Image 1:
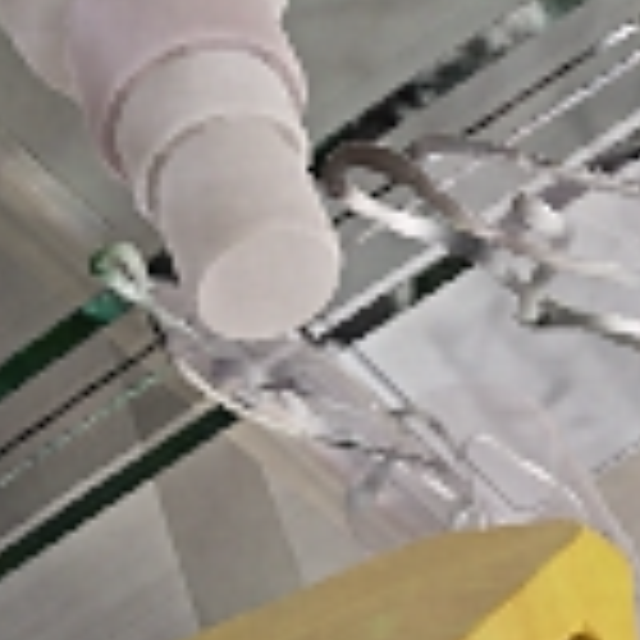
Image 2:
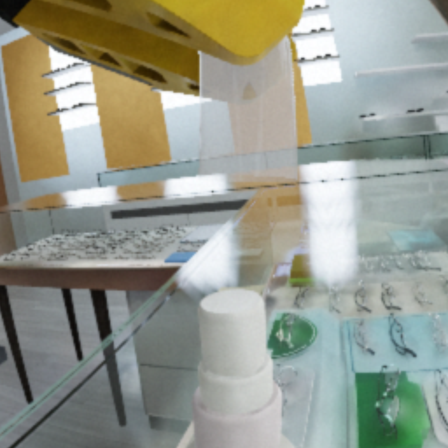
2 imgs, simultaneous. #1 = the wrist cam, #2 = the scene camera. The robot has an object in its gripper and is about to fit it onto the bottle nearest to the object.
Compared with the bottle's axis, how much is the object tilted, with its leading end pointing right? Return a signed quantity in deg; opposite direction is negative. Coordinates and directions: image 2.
-8
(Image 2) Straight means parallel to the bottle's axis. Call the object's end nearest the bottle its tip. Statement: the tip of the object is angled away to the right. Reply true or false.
false
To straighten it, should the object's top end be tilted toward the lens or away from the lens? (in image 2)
Toward the lens, 10 degrees.
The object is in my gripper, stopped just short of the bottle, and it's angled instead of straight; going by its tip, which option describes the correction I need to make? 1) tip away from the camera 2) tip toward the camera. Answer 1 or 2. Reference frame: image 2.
1
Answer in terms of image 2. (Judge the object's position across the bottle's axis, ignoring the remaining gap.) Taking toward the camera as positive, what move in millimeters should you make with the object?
-5.0 mm
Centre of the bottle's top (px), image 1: (268, 286)
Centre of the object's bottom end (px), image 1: (453, 478)
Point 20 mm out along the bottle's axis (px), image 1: (345, 475)
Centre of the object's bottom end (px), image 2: (248, 179)
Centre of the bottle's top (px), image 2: (230, 300)
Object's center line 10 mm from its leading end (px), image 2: (247, 119)
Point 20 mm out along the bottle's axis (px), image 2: (219, 195)
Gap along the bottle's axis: 22.6 mm
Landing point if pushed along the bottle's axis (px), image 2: (259, 308)
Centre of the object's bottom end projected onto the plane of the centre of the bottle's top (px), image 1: (356, 267)
